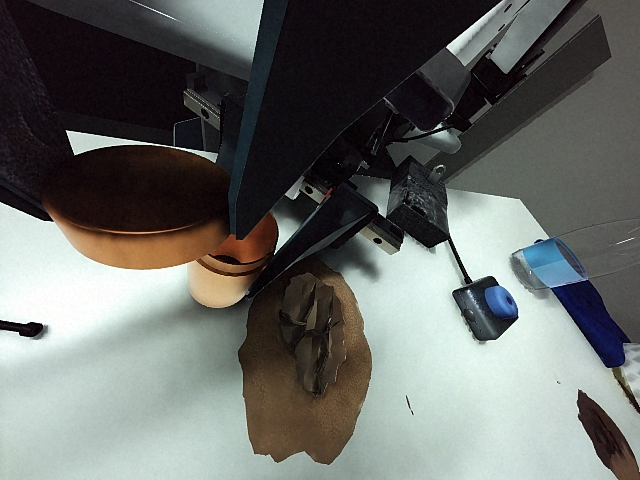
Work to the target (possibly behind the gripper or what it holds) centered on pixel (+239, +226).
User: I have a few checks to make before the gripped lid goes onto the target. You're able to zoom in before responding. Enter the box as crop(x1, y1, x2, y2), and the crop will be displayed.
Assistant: crop(0, 30, 380, 410)
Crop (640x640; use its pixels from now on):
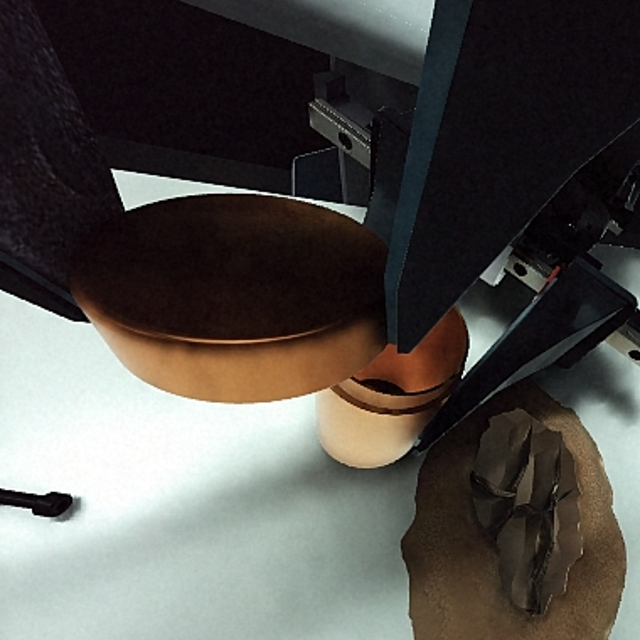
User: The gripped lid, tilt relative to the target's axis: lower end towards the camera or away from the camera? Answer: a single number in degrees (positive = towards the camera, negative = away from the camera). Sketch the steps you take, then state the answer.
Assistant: Lower end at (275, 312)
10 mm back along its center line: (261, 255)
If it were straight, that would be at (268, 270)
The difference has a component of 15.1 px away from the camera
At about 6.14 px/mm, that's 15.1 / 6.14 = 2.5 mm
Its tail end leans asin(2.5 / 10) = 14° that way, so its lower end points towards the camera
Answer: 14
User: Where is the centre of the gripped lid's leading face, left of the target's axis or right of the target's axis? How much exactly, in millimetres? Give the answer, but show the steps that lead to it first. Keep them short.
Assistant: Lower end at (275, 312), target at (402, 331)
Gap along the axis ≈ 15.1 mm
Pushed straight on, it lands at (283, 358)
Its miss has a component of 113.9 px left
Scale that way ≈ 5.64 px/mm
Offset = 113.9 / 5.64 = 20.2 mm
Answer: 20.2 mm left
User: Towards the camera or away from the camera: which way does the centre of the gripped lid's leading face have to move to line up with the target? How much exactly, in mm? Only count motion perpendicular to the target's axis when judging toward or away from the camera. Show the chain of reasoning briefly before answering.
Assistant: Lower end at (275, 312), target at (402, 331)
Gap along the axis ≈ 15.1 mm
Pushed straight on, it lands at (283, 358)
Its miss has a component of 39.4 px towards the camera
Scale that way ≈ 4.36 px/mm
Offset = 39.4 / 4.36 = 9.0 mm
Answer: 9.0 mm away
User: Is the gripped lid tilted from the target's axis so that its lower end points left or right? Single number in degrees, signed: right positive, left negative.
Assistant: 7
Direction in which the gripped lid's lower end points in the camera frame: [-0.31, 0.67, 0.67]
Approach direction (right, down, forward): [-0.46, 0.46, 0.76]
